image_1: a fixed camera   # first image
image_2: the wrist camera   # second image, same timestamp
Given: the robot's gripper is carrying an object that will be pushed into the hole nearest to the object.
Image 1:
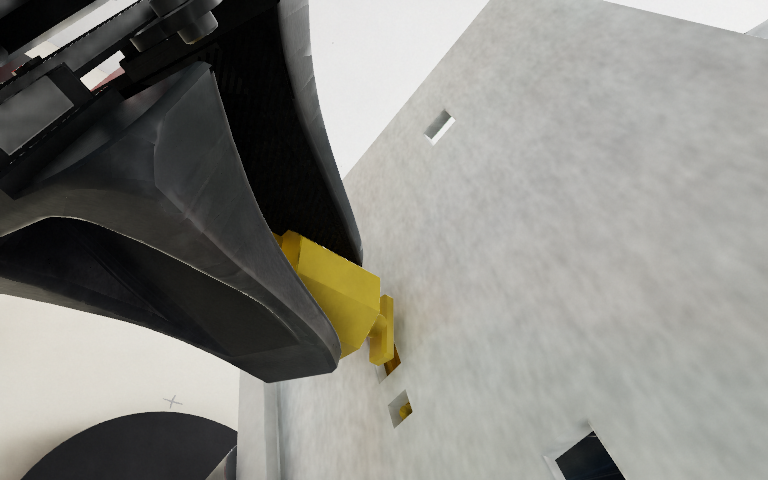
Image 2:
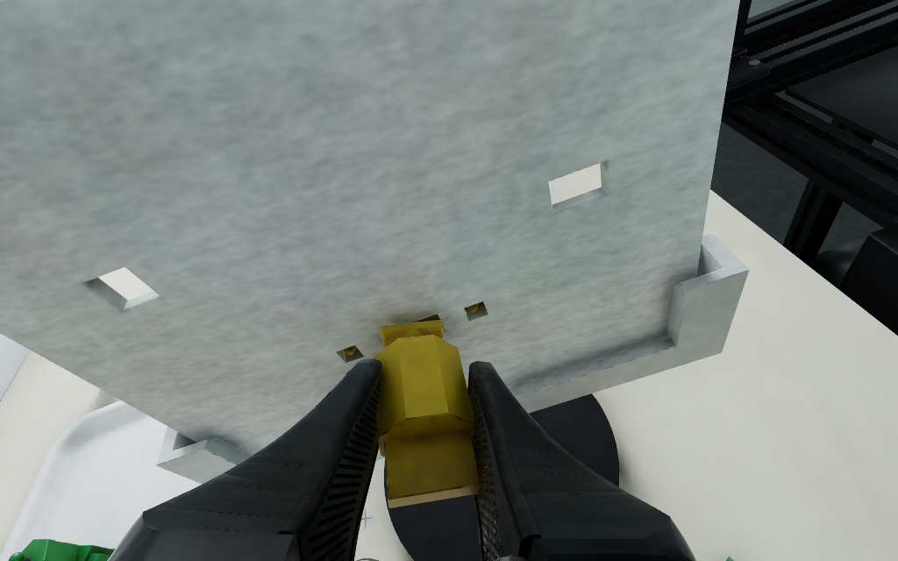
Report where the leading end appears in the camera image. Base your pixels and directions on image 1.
x=387, y=331
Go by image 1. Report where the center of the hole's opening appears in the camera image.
x=380, y=343
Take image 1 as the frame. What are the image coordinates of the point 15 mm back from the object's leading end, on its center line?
x=346, y=312
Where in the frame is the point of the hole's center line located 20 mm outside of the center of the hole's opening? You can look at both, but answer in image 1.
x=326, y=318
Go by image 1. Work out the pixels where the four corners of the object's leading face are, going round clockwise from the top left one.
x=380, y=306, x=395, y=297, x=396, y=359, x=378, y=368
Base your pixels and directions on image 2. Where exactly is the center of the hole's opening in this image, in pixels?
x=412, y=333
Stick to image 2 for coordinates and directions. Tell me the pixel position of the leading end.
x=411, y=327
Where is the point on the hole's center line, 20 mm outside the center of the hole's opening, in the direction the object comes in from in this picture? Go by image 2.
x=418, y=382
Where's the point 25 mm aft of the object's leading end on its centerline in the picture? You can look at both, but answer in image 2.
x=420, y=394
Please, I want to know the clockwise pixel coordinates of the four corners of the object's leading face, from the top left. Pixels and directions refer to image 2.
x=379, y=323, x=442, y=317, x=441, y=331, x=381, y=337
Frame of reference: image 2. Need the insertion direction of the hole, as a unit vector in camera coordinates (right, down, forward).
[-0.17, -0.67, 0.72]
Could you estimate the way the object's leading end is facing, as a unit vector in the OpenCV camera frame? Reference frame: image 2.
[-0.17, -0.68, 0.71]
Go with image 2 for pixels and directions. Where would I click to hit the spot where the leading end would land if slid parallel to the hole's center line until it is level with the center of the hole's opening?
x=410, y=321
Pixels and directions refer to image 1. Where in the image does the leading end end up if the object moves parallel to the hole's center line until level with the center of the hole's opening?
x=395, y=335
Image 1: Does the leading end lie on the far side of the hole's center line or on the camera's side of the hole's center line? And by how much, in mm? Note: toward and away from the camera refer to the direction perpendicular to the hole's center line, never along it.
4.7 mm to the camera's side
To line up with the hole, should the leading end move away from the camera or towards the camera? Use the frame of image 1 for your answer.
away
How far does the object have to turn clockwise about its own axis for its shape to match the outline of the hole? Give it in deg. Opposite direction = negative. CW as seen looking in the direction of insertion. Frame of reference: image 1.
-20
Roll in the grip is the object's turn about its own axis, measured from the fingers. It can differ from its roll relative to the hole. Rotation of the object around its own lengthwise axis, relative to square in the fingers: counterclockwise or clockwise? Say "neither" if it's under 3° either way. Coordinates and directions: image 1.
neither
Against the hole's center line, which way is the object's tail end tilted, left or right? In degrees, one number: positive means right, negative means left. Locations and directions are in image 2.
0
